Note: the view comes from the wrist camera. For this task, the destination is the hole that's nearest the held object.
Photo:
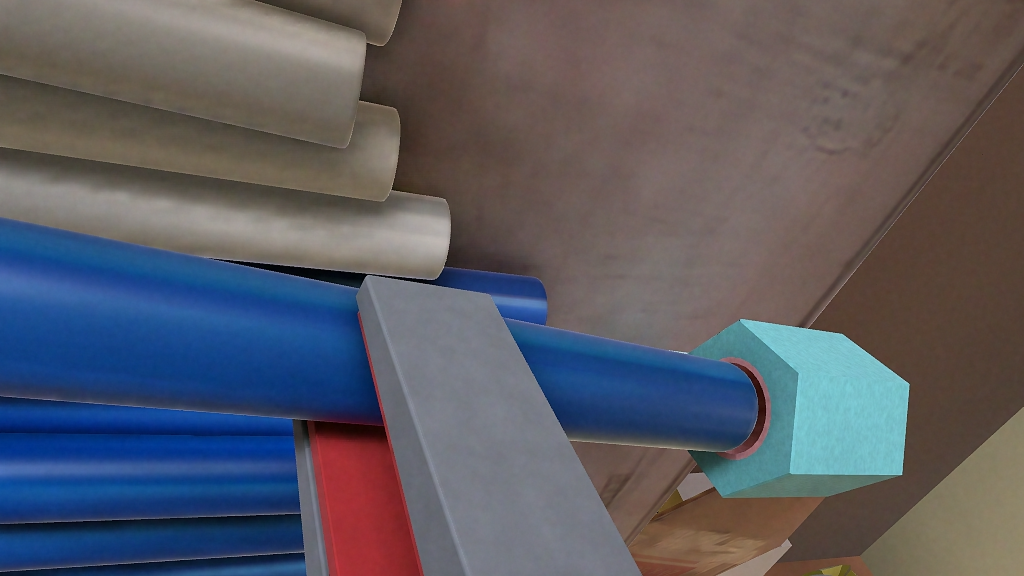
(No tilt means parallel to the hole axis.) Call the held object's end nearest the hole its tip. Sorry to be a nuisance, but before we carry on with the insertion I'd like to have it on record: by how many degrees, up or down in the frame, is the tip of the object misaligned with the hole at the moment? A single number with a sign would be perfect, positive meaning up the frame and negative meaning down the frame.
-2.6°
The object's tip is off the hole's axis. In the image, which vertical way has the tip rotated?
Down
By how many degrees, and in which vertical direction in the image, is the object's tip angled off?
2.6° down
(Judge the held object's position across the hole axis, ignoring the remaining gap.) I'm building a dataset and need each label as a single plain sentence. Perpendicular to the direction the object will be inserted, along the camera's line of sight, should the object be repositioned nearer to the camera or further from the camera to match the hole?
It should be repositioned further from the camera.
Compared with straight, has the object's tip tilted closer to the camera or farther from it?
Farther from the camera.
